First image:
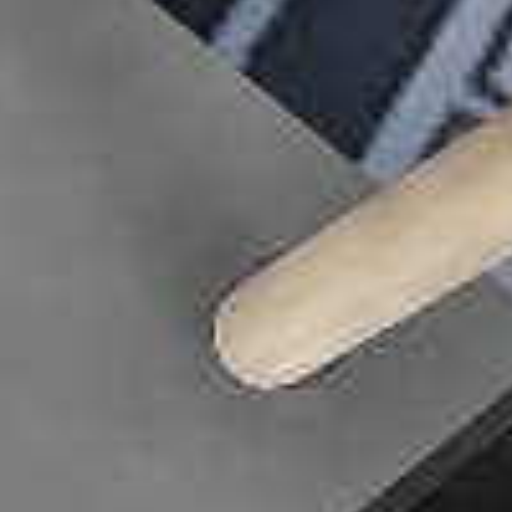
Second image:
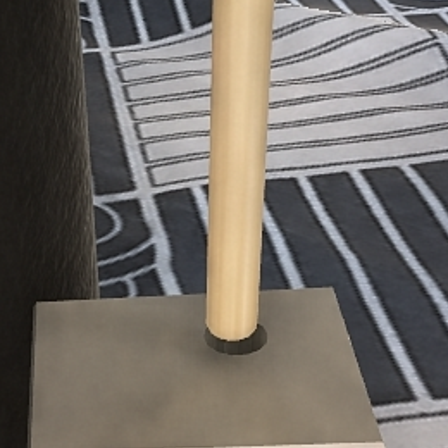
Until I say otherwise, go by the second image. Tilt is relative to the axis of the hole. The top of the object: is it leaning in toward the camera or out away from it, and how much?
In toward the camera, 1.6 degrees

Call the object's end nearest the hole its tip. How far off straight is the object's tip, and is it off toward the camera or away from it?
1.6°, away from the camera

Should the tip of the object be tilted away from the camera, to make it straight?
No

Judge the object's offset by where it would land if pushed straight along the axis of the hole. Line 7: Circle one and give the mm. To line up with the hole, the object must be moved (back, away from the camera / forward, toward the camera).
Back, away from the camera, 2.0 mm

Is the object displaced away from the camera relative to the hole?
No
